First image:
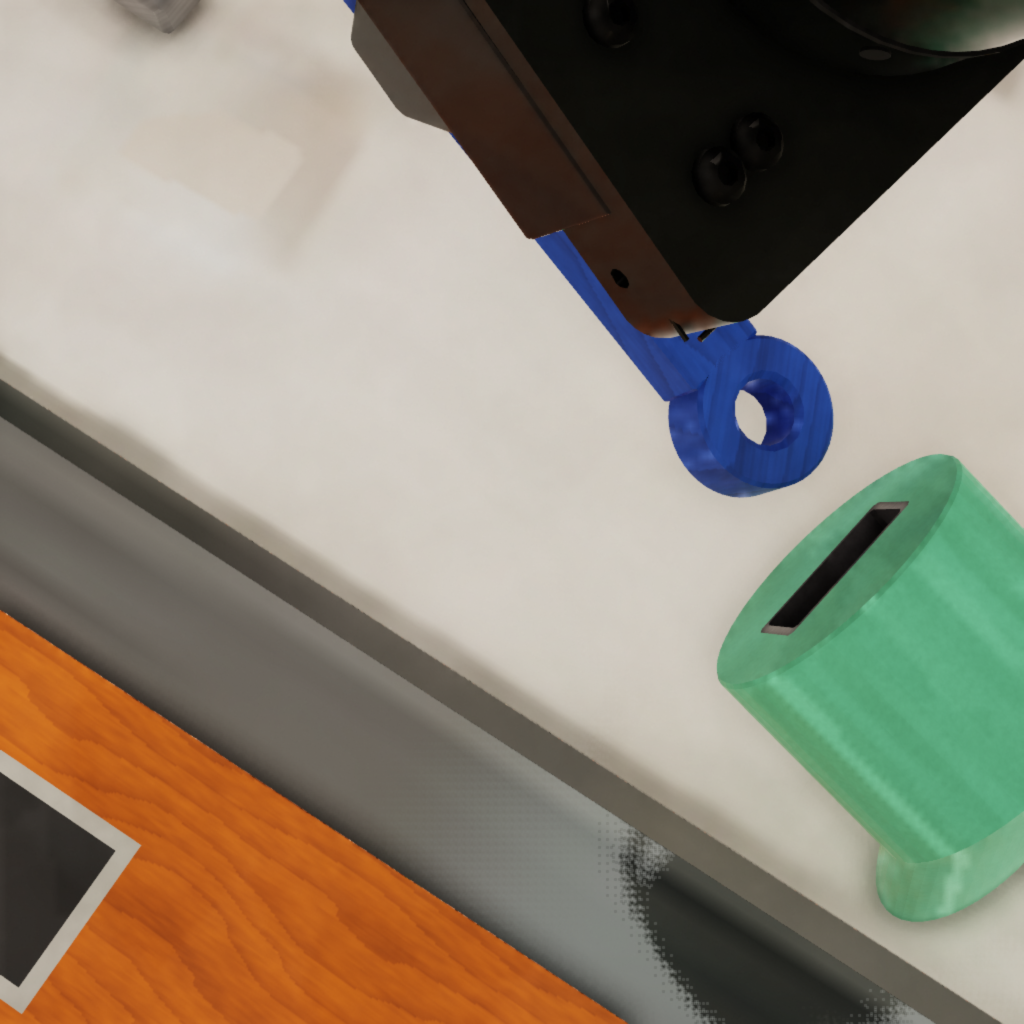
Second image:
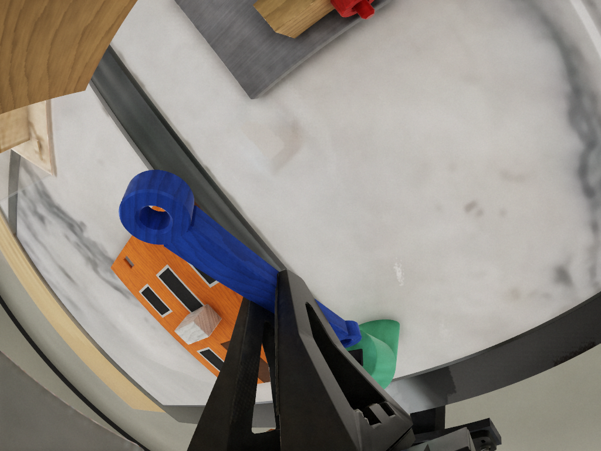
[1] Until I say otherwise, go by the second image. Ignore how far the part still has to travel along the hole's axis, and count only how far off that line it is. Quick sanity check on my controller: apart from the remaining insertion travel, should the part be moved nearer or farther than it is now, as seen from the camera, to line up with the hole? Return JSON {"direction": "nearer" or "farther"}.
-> {"direction": "farther"}

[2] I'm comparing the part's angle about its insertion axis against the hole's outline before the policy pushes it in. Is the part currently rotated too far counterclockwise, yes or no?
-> Yes.

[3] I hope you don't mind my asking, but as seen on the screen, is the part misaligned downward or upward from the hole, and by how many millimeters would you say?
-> Upward, 13.5 mm

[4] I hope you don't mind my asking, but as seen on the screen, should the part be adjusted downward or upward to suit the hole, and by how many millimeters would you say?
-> Downward, 13.5 mm

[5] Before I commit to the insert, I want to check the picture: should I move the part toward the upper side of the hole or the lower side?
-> Move it toward the lower side in the picture.

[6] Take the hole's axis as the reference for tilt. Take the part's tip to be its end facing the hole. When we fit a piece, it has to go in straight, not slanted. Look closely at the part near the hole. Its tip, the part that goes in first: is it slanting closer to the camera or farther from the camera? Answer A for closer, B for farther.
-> B

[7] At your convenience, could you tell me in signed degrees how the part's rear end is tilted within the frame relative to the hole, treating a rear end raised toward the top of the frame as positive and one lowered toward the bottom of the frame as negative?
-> +2.4°

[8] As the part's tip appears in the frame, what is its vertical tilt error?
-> Tip tilted down
